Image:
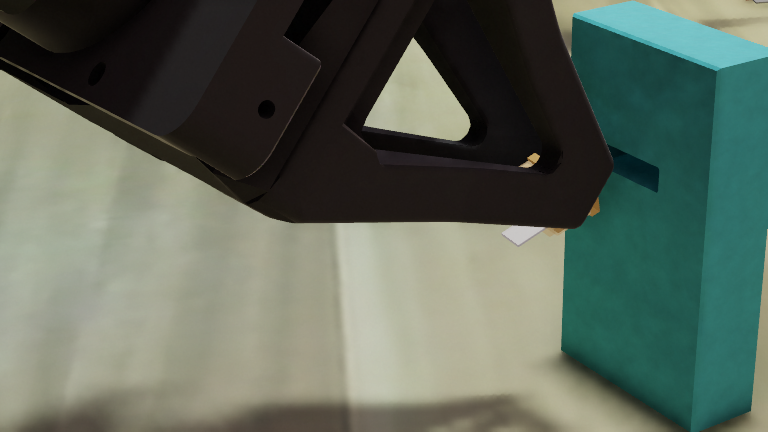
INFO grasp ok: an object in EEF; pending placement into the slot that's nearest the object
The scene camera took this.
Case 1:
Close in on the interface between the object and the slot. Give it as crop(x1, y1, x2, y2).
crop(400, 50, 700, 350)
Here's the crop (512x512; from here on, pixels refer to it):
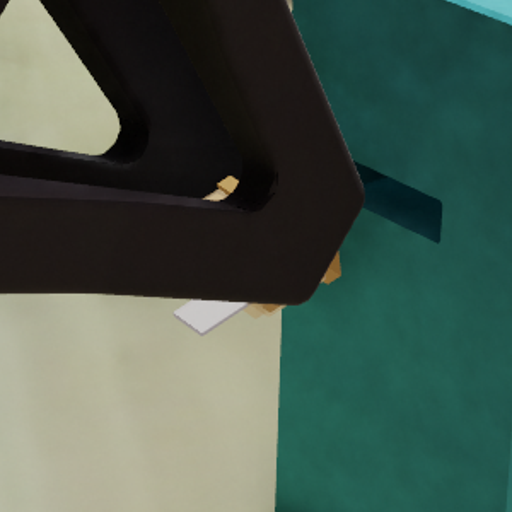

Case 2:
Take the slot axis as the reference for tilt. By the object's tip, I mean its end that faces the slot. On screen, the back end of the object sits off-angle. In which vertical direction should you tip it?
Up

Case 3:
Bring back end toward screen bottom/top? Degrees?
Toward screen top, 16°

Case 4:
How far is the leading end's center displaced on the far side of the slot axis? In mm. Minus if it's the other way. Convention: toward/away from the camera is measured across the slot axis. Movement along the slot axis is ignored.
-1.0

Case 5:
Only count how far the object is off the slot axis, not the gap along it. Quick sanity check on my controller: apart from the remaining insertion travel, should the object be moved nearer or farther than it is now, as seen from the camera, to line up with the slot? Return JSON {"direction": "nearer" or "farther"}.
{"direction": "farther"}

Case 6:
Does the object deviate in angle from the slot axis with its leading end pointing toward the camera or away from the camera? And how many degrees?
toward, 7°

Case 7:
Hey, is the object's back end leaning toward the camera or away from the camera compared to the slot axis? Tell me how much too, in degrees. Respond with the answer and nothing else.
away, 7°

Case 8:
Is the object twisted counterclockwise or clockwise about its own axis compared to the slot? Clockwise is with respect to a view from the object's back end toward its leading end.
clockwise

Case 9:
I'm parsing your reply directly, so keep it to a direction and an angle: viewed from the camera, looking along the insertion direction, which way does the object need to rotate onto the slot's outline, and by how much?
counterclockwise 9°
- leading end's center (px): x=284, y=224
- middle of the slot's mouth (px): x=384, y=196
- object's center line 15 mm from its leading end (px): x=181, y=291
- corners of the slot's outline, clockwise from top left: x=331, y=150, x=442, y=201, x=440, y=244, x=330, y=191
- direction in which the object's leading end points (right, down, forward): [0.79, -0.50, 0.36]
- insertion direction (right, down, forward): [0.84, -0.23, 0.49]

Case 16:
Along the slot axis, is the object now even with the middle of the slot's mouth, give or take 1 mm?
no
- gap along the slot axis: 15.3 mm
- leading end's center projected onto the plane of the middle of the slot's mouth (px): x=390, y=195
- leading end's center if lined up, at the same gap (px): x=279, y=226
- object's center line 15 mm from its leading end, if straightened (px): x=175, y=255
